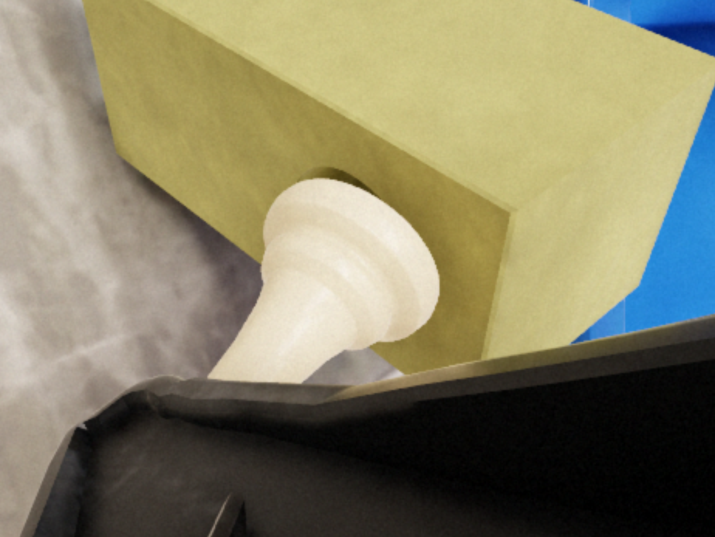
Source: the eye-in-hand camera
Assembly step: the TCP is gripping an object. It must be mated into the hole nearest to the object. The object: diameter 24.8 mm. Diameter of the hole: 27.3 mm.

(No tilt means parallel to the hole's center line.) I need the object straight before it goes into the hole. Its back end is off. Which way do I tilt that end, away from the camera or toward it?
Away from the camera.
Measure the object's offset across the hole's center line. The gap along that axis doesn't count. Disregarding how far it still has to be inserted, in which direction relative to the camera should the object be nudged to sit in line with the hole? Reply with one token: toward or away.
away
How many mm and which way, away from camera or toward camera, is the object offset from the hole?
17.0 mm toward the camera.
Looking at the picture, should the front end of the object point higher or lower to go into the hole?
lower
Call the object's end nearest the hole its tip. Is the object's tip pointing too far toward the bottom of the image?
No
